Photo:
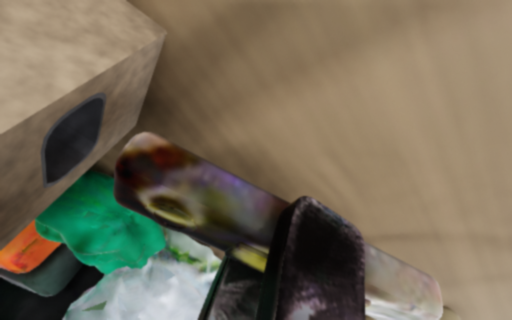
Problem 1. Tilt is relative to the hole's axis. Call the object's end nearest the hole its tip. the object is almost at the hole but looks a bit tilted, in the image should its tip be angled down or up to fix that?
its tip should be angled up.
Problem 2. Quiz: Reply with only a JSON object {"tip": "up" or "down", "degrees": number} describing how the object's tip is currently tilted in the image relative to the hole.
{"tip": "down", "degrees": 6}
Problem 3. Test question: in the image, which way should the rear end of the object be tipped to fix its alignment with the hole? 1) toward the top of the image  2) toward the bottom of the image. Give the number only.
2
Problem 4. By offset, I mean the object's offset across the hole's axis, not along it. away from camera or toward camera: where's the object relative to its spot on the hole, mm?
toward camera, 13.0 mm
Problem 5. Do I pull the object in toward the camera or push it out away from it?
Push it out away from the camera, 13.0 mm.
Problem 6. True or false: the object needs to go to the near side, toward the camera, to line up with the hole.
False
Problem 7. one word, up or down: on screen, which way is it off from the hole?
up
